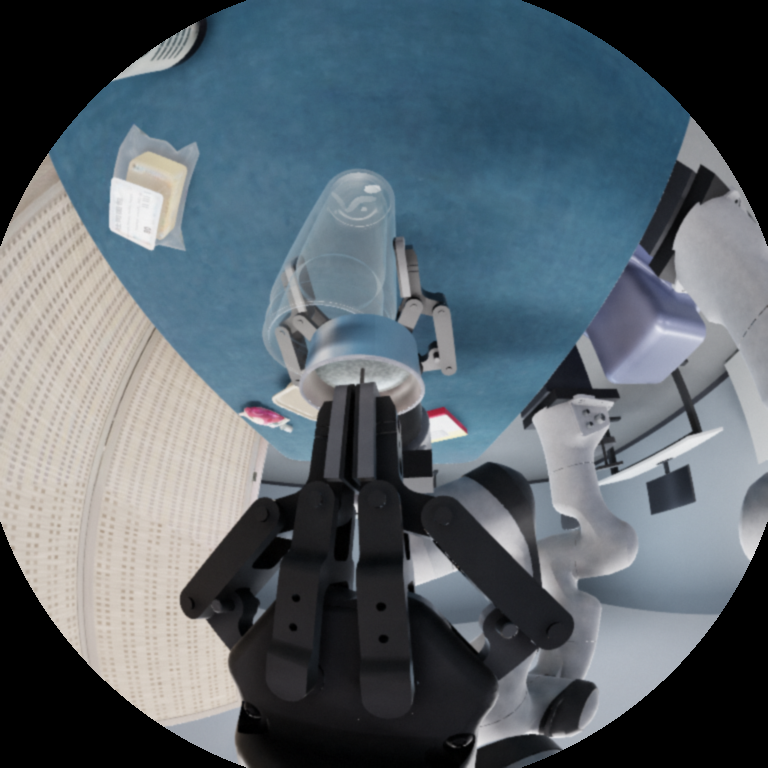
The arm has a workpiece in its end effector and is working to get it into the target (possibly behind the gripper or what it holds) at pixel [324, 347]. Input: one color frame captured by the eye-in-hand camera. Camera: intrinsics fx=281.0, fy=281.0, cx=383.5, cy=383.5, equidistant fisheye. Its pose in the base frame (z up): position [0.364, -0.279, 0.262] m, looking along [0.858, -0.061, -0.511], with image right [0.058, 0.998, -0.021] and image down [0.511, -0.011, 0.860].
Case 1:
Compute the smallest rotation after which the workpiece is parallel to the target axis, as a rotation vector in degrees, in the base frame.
[2, 0, 0]
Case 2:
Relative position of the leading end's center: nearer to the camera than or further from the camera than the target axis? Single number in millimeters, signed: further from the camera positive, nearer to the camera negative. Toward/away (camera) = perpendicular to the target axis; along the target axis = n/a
-7.1
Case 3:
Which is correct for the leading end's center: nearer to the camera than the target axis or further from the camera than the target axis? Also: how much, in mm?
Nearer, 7.1 mm
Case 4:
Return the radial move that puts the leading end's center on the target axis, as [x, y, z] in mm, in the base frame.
[2.4, -19.0, 0.0]
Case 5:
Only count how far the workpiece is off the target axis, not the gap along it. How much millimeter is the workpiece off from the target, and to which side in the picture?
17.8 mm to the right
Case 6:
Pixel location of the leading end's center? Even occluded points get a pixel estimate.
(363, 351)
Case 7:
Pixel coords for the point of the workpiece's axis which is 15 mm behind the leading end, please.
(362, 380)
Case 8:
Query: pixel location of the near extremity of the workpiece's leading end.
(372, 313)
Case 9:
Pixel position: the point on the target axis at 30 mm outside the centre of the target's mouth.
(315, 404)
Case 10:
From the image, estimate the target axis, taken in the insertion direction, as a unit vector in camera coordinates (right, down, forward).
[0.02, -0.86, 0.51]
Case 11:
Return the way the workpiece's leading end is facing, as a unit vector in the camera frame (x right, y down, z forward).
[-0.01, -0.86, 0.52]
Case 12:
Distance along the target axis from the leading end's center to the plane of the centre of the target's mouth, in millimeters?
4.9 mm
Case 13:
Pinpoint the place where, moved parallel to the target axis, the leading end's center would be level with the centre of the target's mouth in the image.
(364, 343)
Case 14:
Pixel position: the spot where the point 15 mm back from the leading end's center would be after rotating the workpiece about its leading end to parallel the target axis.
(361, 380)
